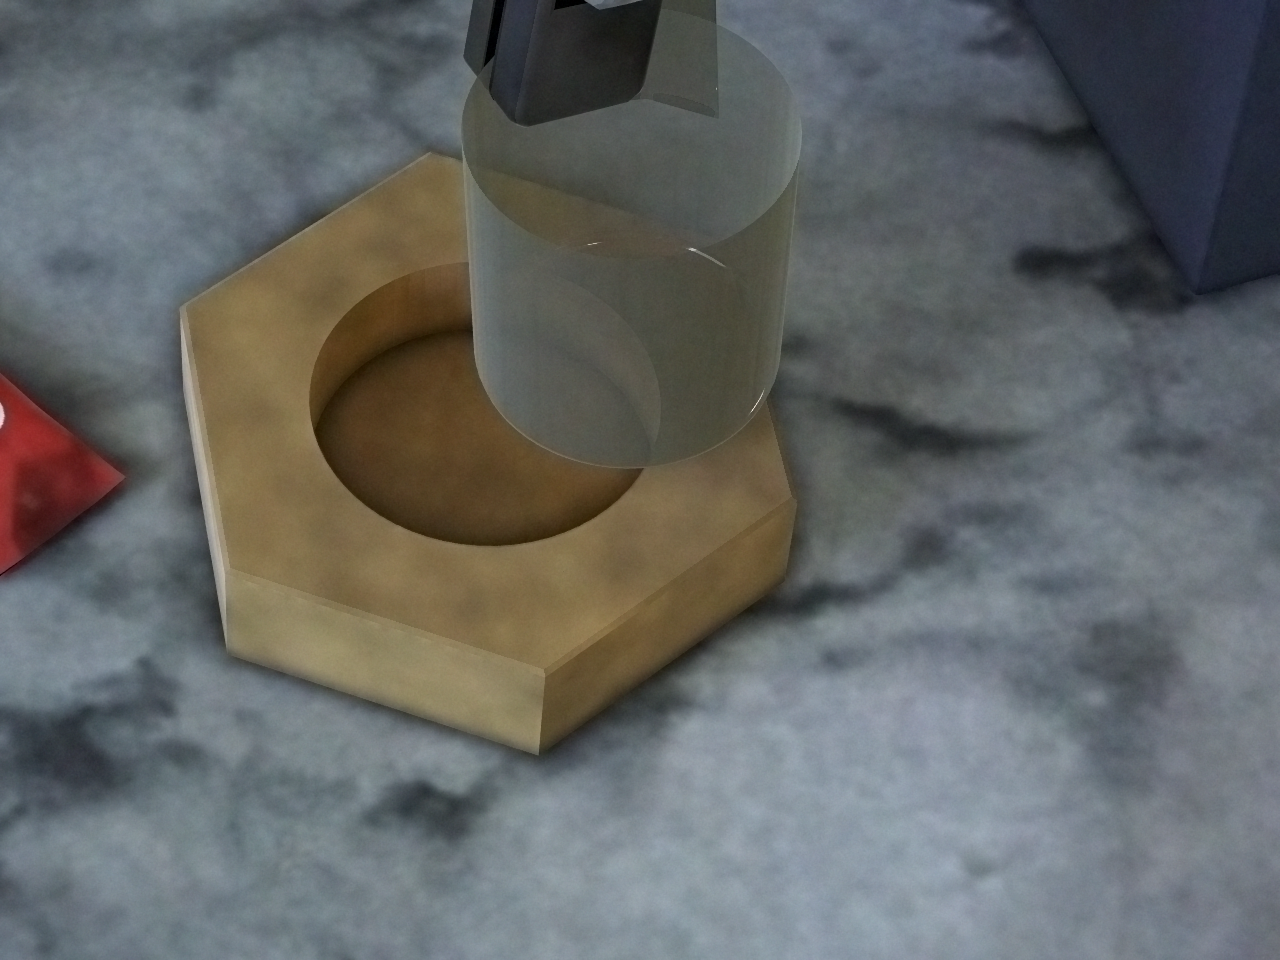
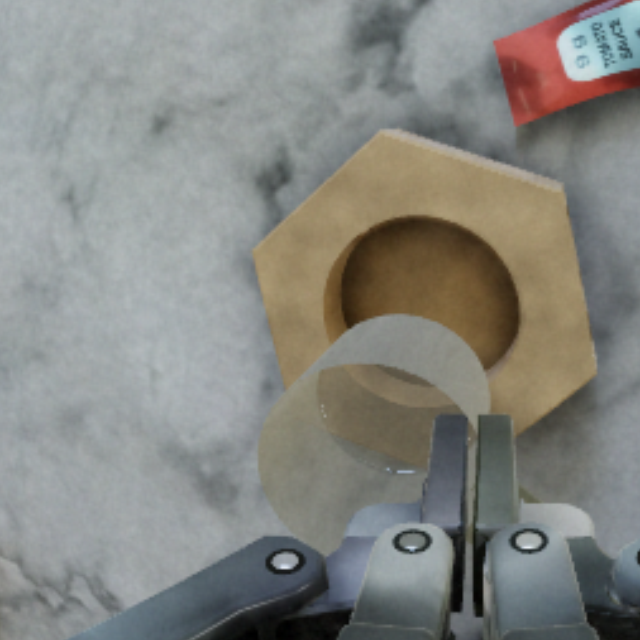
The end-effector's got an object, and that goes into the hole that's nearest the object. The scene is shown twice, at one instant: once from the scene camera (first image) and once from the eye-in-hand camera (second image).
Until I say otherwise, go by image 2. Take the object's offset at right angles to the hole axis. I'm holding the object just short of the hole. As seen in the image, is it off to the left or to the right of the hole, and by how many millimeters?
To the left, 3.6 mm
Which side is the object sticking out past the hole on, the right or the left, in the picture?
left
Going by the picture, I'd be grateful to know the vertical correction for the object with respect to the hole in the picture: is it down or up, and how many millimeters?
Up, 20.9 mm
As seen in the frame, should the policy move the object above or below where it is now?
Above
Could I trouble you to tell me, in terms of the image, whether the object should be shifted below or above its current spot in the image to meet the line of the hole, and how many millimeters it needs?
Above, 20.9 mm
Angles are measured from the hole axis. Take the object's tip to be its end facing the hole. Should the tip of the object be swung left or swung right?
It should be swung right.
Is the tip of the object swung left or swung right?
It's swung left.
